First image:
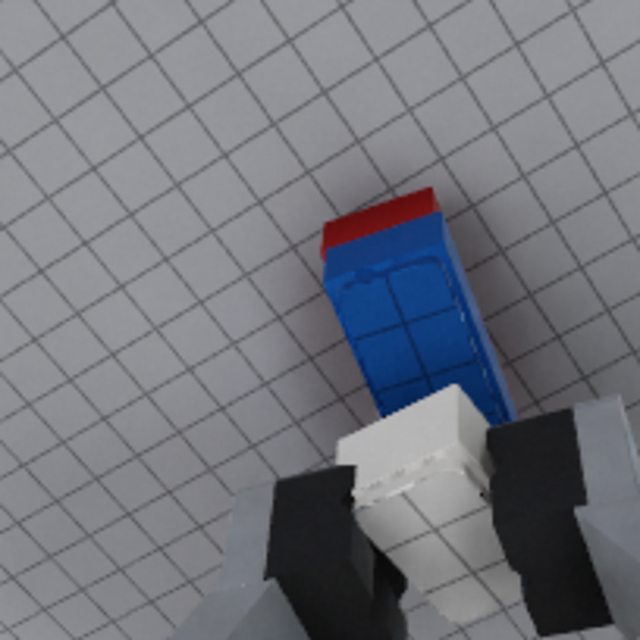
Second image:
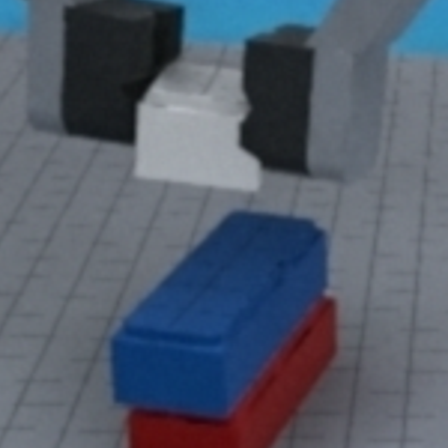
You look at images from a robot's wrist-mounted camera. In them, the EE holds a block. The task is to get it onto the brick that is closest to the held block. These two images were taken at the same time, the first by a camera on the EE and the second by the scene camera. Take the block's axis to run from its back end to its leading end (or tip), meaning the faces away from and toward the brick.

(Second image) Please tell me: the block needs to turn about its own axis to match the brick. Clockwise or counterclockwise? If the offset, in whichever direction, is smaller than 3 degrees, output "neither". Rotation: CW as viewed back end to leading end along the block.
clockwise
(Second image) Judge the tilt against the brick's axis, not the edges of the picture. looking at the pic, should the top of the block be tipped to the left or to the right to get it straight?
left
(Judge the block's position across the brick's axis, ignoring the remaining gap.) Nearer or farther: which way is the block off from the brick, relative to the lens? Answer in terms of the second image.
Nearer
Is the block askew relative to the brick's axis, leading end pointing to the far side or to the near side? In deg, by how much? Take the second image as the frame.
6 degrees to the near side
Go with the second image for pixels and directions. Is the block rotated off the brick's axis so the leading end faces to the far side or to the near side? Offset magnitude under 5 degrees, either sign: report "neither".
near side
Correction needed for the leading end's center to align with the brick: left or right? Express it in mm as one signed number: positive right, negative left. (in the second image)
2.0
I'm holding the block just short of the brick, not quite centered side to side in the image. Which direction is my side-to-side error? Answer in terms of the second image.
Leftward.
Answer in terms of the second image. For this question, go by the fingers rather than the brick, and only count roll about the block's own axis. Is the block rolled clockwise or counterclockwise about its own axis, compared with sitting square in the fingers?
counterclockwise
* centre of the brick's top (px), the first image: (446,427)
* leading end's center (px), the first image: (451,478)
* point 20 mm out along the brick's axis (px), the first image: (452,521)
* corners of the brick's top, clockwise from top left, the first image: (330,293), (439,257), (550,546), (452,573)
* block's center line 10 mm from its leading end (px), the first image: (454,541)
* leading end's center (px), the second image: (206,164)
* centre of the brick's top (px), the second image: (225,266)
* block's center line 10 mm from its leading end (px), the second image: (211,92)
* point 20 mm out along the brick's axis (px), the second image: (220,131)
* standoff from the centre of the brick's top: 16.0 mm
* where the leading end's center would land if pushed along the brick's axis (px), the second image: (211,273)
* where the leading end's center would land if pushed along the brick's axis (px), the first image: (446,405)
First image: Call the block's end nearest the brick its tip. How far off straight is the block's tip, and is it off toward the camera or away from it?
8°, toward the camera
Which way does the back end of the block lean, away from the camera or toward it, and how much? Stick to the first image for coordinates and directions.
Away from the camera, 8 degrees.
